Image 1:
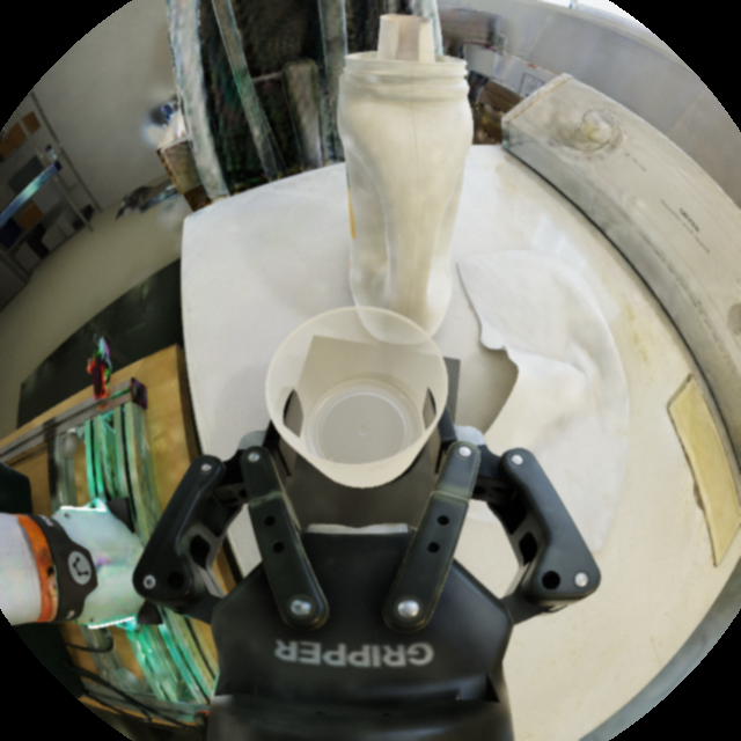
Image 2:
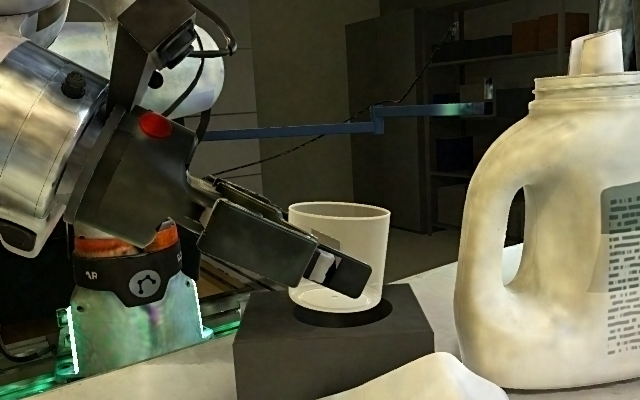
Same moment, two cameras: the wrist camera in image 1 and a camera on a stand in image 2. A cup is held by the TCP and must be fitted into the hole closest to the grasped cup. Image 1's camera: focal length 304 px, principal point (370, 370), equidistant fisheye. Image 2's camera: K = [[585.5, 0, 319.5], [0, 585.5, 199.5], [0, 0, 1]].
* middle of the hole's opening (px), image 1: (369, 426)
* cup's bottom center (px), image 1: (363, 431)
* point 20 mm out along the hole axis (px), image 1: (368, 417)
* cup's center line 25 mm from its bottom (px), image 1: (360, 413)
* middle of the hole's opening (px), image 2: (342, 308)
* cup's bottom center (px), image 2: (334, 299)
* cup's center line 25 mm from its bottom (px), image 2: (336, 262)
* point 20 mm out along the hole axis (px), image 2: (340, 279)
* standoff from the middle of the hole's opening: 5.7 mm
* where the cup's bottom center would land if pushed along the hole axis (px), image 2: (334, 308)
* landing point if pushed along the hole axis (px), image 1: (363, 434)
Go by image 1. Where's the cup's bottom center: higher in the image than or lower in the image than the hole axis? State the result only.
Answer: lower
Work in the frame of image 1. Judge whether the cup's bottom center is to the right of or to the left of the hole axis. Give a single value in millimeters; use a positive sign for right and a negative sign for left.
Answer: -3.2
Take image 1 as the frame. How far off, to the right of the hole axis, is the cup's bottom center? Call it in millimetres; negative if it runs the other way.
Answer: -3.2
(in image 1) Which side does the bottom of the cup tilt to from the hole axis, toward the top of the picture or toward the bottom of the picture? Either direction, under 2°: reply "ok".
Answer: down
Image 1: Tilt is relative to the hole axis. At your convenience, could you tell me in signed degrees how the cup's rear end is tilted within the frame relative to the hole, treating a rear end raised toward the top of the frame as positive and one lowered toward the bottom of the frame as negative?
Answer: +6.4°
